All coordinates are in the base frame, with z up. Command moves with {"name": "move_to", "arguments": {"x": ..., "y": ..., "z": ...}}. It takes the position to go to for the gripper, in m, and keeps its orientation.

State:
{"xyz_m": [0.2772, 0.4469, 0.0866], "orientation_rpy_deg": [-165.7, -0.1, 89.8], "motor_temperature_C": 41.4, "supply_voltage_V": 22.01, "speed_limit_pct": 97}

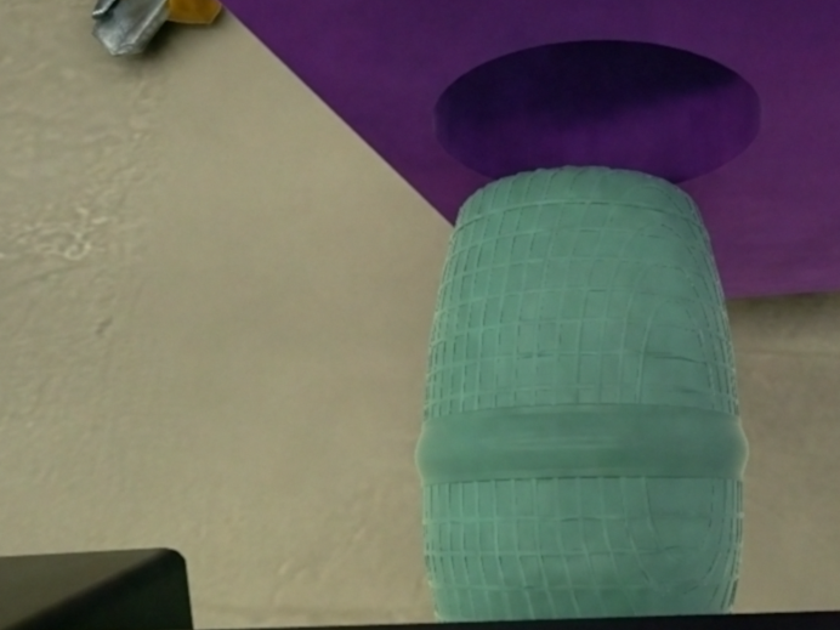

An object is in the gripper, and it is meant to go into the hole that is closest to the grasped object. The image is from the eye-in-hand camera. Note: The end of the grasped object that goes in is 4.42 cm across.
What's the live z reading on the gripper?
0.0866 m
